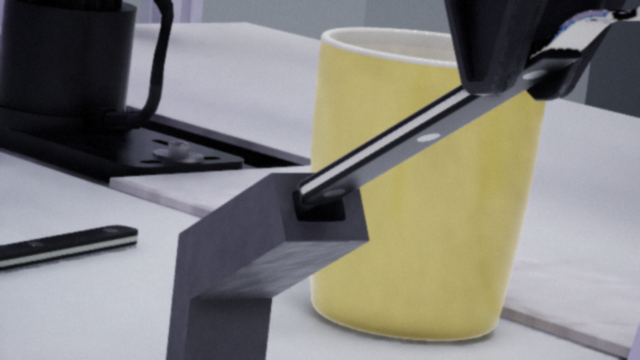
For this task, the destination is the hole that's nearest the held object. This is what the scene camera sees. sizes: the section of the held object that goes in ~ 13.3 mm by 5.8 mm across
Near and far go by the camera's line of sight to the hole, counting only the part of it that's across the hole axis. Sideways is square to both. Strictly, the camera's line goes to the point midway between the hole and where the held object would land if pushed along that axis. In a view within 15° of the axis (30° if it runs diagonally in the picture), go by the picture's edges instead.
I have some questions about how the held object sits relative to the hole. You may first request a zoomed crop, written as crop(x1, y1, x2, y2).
crop(240, 100, 420, 280)
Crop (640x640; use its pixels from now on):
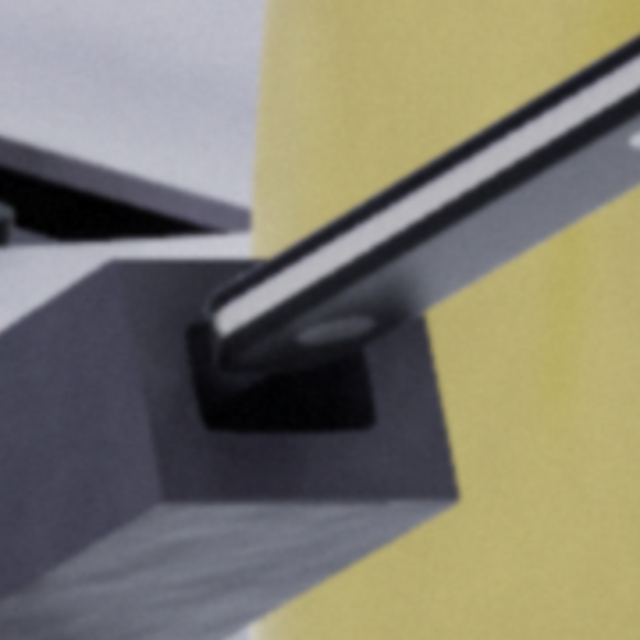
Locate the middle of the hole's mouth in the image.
[281, 376]
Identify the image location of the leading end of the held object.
[246, 345]
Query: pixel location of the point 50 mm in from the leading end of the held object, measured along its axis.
[597, 136]
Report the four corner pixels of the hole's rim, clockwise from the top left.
[181, 321], [358, 321], [379, 432], [202, 433]
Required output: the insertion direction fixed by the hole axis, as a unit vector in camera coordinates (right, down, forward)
[-0.52, 0.33, 0.79]
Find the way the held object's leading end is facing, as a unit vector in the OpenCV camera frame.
[-0.53, 0.32, 0.79]
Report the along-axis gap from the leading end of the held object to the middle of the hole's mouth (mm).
0.5 mm
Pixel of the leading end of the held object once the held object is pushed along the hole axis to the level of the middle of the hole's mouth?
[243, 347]
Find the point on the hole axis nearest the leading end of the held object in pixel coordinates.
[284, 375]
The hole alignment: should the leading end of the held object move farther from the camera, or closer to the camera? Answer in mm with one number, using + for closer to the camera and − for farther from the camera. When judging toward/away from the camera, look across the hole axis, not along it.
-1.6
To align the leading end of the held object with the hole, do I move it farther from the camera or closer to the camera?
Farther
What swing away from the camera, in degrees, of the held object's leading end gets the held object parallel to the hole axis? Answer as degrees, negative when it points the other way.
0
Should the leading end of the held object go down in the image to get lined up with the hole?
Yes
